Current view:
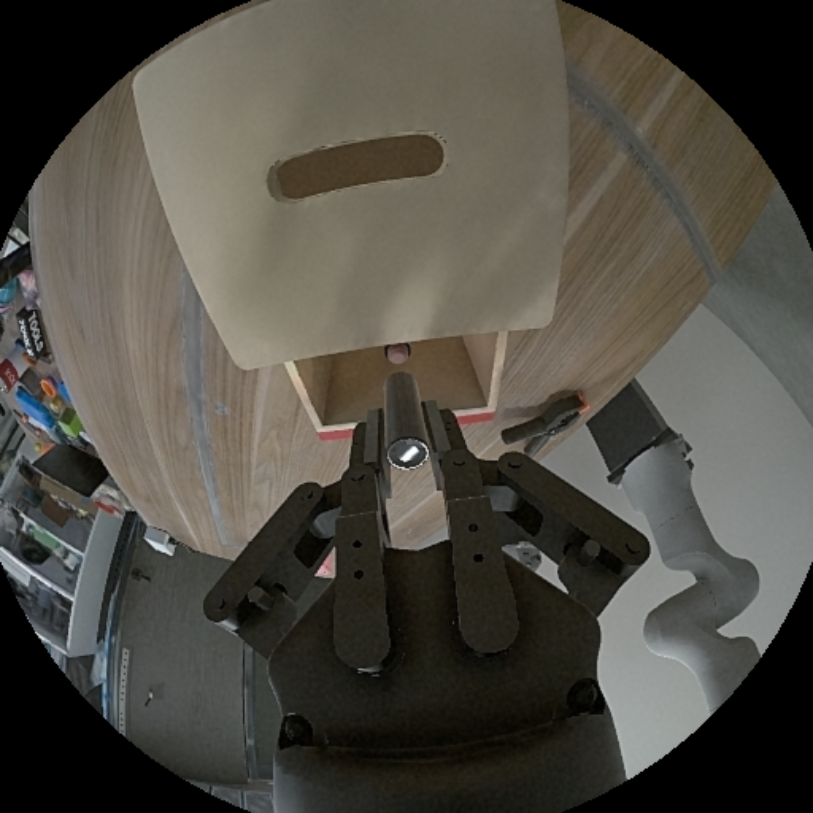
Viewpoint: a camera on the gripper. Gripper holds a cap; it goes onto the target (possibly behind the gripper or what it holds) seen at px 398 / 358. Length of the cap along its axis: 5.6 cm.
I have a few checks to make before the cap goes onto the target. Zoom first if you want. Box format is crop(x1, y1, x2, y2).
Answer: crop(340, 310, 500, 470)
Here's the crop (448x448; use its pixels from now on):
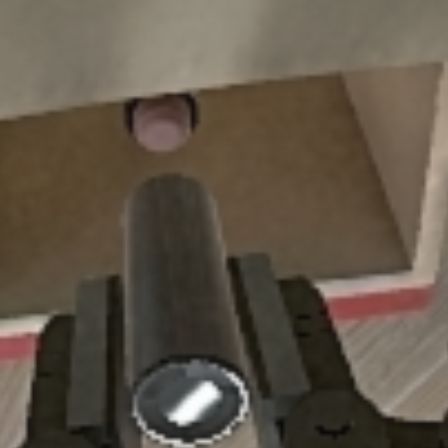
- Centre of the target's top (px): (163, 137)
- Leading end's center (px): (169, 215)
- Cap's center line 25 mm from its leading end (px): (177, 285)
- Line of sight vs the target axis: 37 degrees
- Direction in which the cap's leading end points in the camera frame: [-0.07, -0.54, 0.84]
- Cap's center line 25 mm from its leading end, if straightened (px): (177, 310)
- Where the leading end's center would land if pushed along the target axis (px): (166, 175)

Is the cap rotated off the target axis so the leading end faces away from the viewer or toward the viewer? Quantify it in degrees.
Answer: 14 degrees away

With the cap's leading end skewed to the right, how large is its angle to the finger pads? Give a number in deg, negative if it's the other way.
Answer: 0

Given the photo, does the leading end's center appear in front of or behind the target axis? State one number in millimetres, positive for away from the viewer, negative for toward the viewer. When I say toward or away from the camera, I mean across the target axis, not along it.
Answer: 10.1
